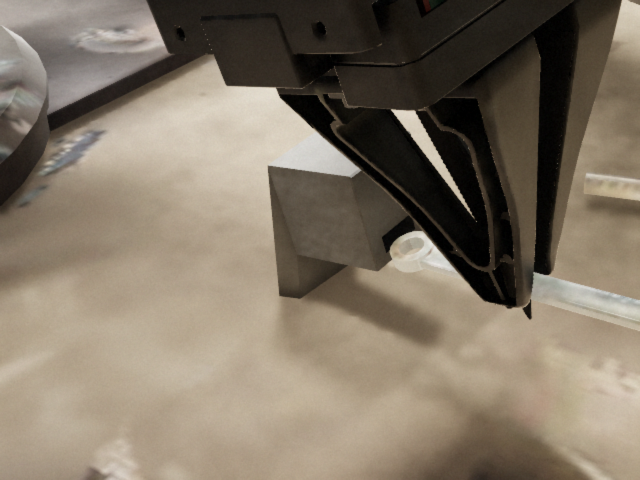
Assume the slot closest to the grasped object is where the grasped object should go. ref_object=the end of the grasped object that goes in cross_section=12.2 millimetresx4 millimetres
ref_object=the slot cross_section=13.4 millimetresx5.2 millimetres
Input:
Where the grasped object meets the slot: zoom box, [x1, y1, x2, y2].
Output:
[330, 190, 460, 320]
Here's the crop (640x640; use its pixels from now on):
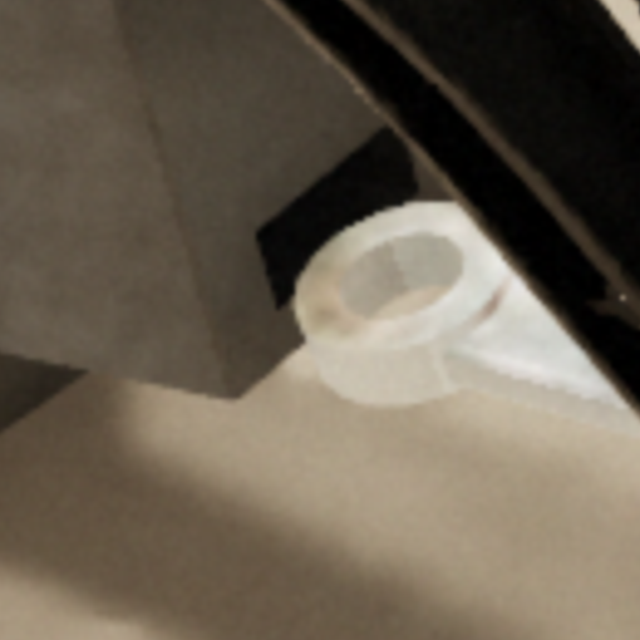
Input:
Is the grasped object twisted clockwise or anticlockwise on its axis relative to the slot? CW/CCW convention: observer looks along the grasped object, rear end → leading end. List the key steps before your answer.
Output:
Across its leading end, its midline runs from [283, 325] to [369, 233]
Matched to the slot, that would run from [280, 316] to [372, 243]
So it's rolled about 9° anticlockwise
So: anticlockwise
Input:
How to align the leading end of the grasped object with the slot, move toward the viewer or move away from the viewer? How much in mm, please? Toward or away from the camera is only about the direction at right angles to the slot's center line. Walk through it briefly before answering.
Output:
Leading end at [326, 279], slot at [338, 211]
Gap along the axis ≈ 3.7 mm
Pushed straight in, it lands at [277, 270]
Its miss has a component of 49.6 px toward the viewer
Scale that way ≈ 11.37 px/mm
Offset = 49.6 / 11.37 = 4.4 mm
So: 4.4 mm away
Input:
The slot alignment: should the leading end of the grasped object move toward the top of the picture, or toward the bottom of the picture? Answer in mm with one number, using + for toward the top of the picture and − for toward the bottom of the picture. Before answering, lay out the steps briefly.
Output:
Leading end at [326, 279], slot at [338, 211]
Gap along the axis ≈ 3.7 mm
Pushed straight in, it lands at [277, 270]
Its miss has a component of 69.0 px toward the bottom of the picture
Scale that way ≈ 17.73 px/mm
Offset = 69.0 / 17.73 = 3.9 mm
So: 3.9
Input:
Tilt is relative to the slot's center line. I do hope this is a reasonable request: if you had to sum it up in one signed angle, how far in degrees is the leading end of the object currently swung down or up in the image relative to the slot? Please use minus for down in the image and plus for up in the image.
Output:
+4°
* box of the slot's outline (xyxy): [254, 113, 420, 310]
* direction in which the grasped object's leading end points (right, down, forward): [-0.71, -0.20, 0.68]
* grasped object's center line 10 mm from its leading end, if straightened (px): [466, 306]
